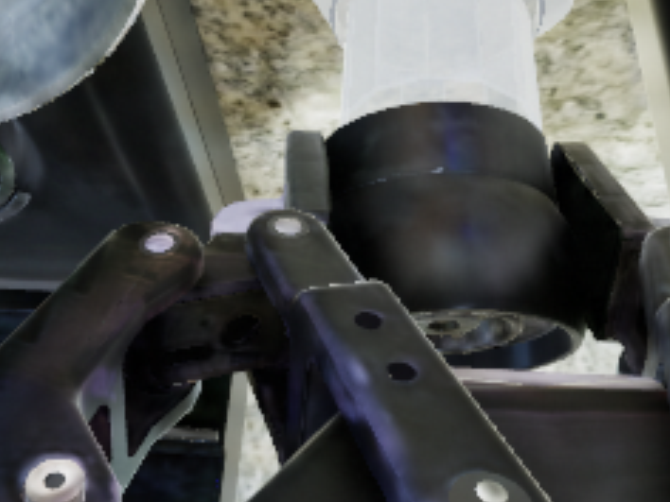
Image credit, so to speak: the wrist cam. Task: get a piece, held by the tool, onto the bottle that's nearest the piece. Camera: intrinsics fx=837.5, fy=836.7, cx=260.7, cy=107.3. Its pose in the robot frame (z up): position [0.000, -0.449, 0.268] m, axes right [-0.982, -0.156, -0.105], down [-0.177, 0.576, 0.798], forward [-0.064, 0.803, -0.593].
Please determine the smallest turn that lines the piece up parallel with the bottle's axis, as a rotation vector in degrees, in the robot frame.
[4, 6, 0]
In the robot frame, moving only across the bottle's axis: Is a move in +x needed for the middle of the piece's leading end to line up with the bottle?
no
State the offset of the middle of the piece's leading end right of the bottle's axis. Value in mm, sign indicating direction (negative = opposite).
-1.9
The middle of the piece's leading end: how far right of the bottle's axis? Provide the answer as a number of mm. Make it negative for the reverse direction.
-1.9
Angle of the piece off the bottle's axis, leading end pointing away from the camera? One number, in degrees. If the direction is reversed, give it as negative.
-6
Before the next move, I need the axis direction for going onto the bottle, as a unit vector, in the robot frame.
[0.00, 0.00, -1.00]
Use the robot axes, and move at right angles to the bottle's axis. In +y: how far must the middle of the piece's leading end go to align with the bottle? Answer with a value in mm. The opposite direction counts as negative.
-2.2
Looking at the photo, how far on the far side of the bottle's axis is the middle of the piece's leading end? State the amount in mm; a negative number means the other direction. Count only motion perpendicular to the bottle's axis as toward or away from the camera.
1.7
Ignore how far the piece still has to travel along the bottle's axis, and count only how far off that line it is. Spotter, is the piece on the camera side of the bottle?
No
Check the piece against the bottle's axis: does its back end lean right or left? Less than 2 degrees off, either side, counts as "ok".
right
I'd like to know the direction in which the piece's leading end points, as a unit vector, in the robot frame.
[0.10, -0.08, -0.99]
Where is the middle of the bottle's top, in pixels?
[436, 136]
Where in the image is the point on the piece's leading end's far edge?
[428, 207]
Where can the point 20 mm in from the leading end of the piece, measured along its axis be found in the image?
[436, 251]
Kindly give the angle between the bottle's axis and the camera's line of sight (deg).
55
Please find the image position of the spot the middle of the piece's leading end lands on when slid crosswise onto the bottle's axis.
[437, 155]
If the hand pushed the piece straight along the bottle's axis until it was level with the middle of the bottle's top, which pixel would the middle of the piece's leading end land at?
[427, 141]
